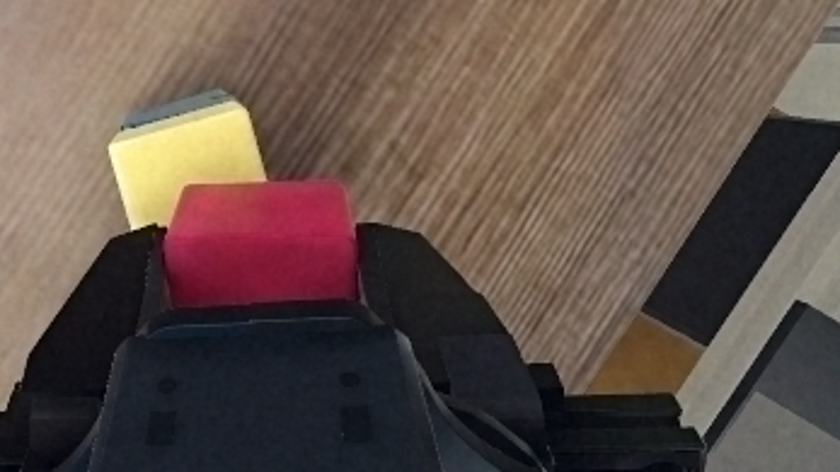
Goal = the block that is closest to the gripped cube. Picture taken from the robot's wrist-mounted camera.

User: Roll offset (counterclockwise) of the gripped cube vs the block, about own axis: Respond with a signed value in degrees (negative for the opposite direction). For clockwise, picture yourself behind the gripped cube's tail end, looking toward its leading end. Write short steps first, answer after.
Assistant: Across its leading end, its midline runs from [187, 255] to [349, 252]
Matched to the block, that would run from [190, 270] to [347, 236]
So it's rolled about 12° clockwise
So: -12
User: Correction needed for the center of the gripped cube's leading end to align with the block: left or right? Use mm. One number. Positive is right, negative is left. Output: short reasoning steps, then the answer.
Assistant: Leading end at [267, 254], block at [215, 265]
Gap along the axis ≈ 11.4 mm
Pushed straight on, it lands at [261, 241]
Its miss has a component of 45.3 px right
Scale that way ≈ 4.94 px/mm
Offset = 45.3 / 4.94 = 9.2 mm
So: -9.2
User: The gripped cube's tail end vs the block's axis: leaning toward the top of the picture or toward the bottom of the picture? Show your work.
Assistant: Leading end at [267, 254]
10 mm back along its center line: [267, 275]
If it were straight, that would be at [273, 266]
The difference has a component of 9.4 px toward the bottom of the picture
At about 5.49 px/mm, that's 9.4 / 5.49 = 1.7 mm
Its tail end leans asin(1.7 / 10) = 10° that way, so its leading end points toward the top of the picture
So: Down
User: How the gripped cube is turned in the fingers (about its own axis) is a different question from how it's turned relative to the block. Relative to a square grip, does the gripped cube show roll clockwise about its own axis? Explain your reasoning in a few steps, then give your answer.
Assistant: Across its leading end, its midline runs from [187, 255] to [349, 252]
Square in the fingers, that would run from [187, 258] to [349, 249]
So it's rolled about 2° clockwise
So: Yes
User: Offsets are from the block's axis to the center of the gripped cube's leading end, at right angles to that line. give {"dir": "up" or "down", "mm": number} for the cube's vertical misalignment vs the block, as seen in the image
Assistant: {"dir": "up", "mm": 5.0}
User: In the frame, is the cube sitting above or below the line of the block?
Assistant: Above
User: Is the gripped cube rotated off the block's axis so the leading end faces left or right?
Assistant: Right
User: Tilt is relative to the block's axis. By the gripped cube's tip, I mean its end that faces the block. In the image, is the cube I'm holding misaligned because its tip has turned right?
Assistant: Yes
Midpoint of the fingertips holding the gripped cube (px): [266, 284]
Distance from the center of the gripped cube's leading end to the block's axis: 10.4 mm
